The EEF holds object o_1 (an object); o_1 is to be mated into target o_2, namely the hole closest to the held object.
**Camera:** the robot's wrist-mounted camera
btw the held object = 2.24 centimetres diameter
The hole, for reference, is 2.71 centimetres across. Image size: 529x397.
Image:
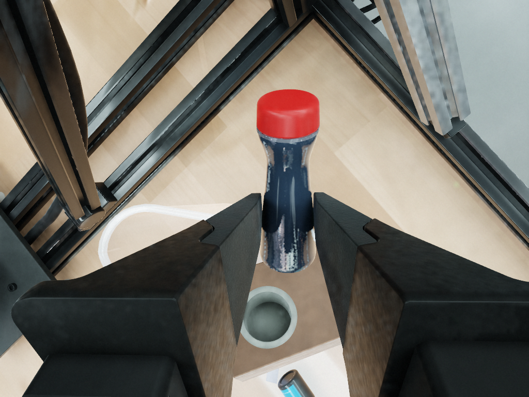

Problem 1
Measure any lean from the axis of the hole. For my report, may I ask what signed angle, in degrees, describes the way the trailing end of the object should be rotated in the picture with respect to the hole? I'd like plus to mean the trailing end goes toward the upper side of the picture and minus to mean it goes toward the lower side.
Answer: -20°
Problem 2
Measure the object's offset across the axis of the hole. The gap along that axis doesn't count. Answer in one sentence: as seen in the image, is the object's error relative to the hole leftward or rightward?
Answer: Its error is rightward.
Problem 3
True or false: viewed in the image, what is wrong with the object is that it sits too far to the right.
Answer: True
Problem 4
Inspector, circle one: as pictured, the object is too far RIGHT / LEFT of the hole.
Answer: Right
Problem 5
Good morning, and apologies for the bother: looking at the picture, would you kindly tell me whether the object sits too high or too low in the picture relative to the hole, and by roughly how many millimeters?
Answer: Too high, by 10 mm
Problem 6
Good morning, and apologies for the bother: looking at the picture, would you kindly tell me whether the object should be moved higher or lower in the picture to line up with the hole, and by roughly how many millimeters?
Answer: Lower, by 10 mm
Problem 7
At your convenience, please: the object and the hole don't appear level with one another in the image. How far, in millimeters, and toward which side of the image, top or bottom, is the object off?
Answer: Toward the top, 10 mm
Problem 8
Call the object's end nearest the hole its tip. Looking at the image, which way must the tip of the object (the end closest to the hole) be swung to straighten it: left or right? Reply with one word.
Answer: right
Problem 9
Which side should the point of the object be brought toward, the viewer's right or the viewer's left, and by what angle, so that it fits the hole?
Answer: The viewer's right, 2°
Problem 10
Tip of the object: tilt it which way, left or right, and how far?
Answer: 2° to the right
